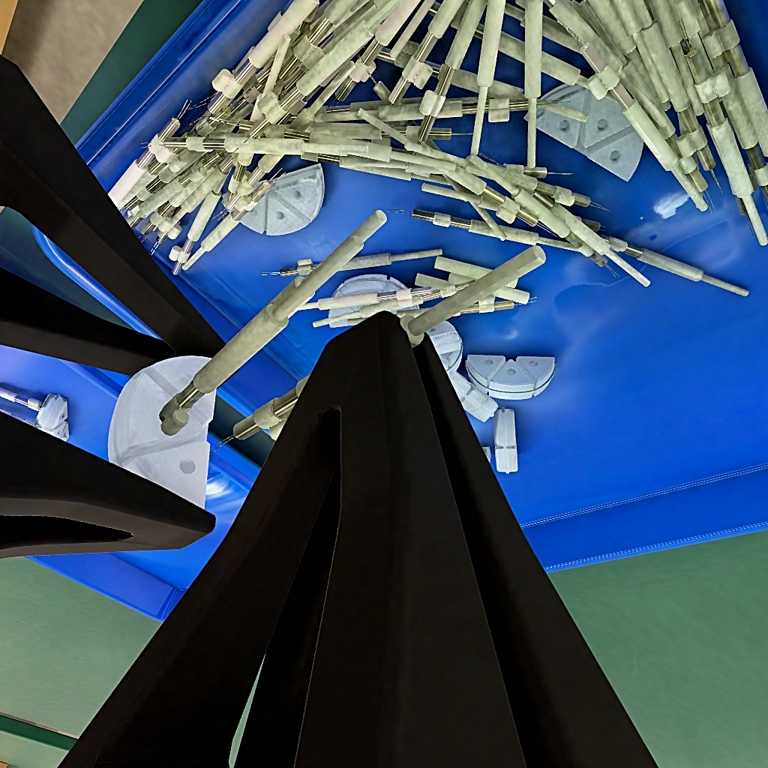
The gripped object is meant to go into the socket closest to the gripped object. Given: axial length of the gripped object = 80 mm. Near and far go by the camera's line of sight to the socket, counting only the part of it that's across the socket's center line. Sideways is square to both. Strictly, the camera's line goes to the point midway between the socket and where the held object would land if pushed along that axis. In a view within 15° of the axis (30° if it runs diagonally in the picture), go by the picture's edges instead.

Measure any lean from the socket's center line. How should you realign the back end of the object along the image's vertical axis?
Tilt it up
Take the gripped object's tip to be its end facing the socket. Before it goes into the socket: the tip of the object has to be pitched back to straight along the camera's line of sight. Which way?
Toward the lens
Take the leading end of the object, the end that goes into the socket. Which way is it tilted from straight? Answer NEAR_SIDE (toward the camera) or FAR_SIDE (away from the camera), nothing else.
FAR_SIDE
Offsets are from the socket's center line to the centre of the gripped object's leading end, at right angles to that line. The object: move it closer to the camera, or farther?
Closer
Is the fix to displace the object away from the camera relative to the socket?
No
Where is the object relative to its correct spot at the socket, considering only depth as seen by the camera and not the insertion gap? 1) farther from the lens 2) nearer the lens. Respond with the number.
1
